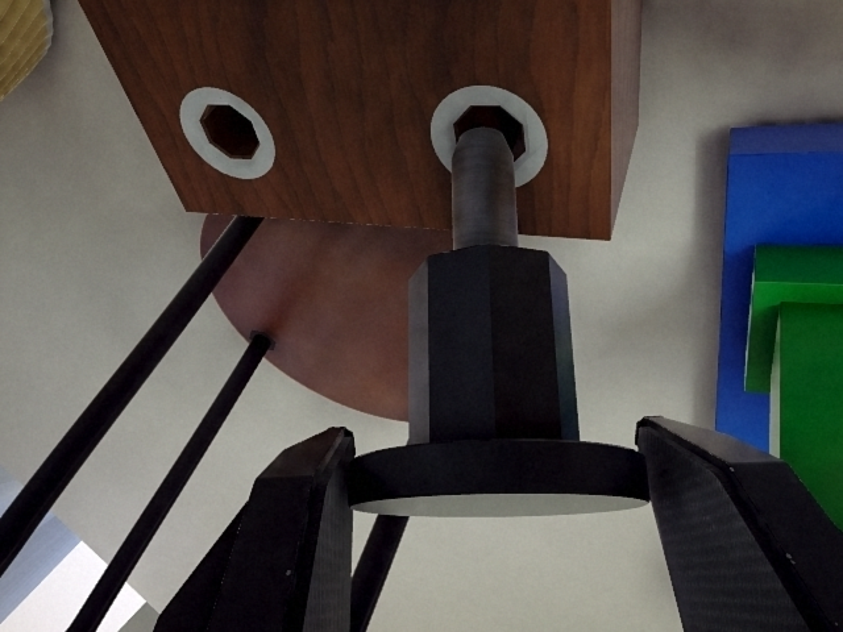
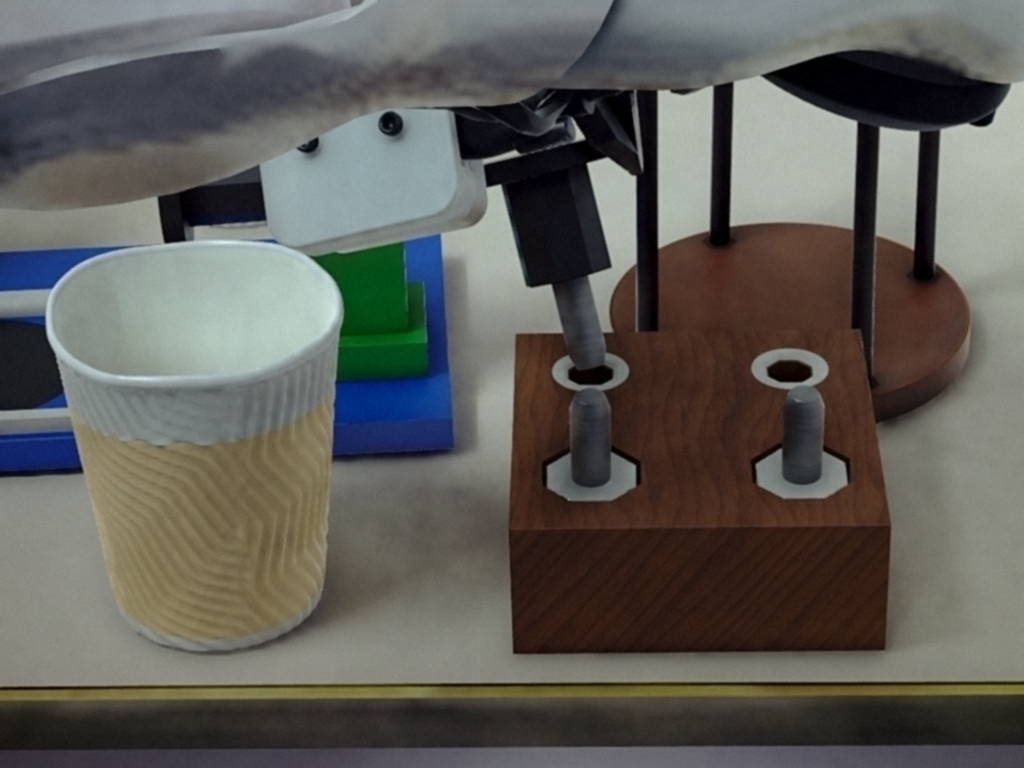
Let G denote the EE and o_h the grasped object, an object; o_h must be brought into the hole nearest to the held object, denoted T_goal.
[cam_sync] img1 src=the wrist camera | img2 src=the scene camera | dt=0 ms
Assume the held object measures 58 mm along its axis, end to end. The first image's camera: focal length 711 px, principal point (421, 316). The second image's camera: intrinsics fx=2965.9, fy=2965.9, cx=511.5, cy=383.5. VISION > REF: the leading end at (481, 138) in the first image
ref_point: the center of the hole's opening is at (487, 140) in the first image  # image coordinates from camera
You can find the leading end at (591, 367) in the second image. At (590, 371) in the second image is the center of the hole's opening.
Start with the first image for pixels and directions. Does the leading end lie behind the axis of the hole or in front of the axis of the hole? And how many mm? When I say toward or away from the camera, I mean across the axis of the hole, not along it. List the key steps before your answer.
The first image: leading end at (481, 138), hole at (487, 140)
The second image: leading end at (591, 367), hole at (590, 371)
Let g be the gap along the axis, d the offset away from the first image's camera, and s the offset to the right in the first image
s ≈ -1.1 mm
In the first image it looks 0.2 mm out along the axis: 0.59 g + 0.81 d + 0.01 s = 0.2
In the second image it looks 1.1 mm out along the axis: 0.85 g + 0.46 d + 0.26 s = 1.1
Solving: g = 2.5 mm, d = -1.5 mm
=> In front, 1.5 mm
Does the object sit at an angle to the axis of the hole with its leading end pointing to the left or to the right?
Left
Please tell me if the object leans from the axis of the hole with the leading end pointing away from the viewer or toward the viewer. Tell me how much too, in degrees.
Toward, 17°
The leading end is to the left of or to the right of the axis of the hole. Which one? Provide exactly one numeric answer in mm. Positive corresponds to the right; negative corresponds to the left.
-1.1
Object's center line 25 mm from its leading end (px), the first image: (487, 281)
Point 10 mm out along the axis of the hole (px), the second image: (590, 338)
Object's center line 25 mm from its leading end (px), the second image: (568, 273)
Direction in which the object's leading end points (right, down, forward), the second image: [0.24, 0.97, 0.09]
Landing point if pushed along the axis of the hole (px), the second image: (591, 374)
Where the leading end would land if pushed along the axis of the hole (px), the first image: (485, 130)
